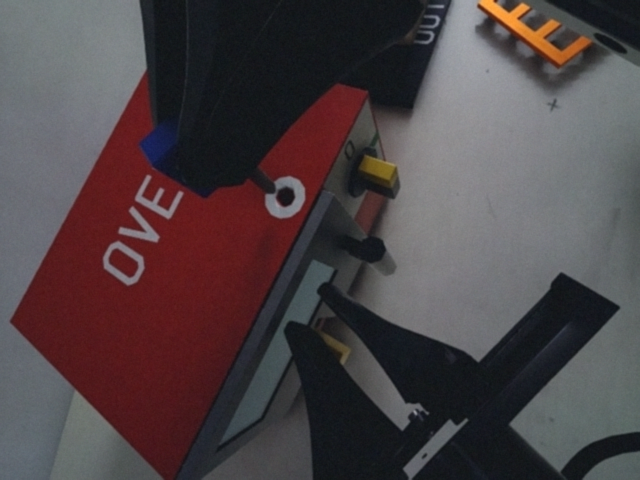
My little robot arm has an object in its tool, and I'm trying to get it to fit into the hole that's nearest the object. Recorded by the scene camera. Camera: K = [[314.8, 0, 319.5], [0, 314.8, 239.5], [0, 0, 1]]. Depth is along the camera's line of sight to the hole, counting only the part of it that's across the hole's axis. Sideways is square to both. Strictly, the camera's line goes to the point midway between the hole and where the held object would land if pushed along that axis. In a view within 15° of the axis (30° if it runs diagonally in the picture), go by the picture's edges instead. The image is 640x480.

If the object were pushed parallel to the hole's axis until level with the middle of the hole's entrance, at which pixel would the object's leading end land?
(280, 196)
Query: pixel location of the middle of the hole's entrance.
(284, 197)
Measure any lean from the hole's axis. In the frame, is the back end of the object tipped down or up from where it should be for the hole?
up
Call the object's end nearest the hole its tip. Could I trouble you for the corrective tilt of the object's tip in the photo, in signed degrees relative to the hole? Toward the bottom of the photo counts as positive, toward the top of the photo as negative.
-3°
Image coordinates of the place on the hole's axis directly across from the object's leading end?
(278, 192)
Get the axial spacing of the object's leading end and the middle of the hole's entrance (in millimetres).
6.8 mm
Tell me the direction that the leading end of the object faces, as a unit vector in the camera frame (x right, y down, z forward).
[0.27, 0.24, 0.93]
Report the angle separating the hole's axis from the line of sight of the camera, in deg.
31 deg
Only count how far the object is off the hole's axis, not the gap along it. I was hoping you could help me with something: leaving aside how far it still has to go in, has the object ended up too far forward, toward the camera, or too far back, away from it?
back
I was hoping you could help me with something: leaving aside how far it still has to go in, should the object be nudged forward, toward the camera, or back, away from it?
forward
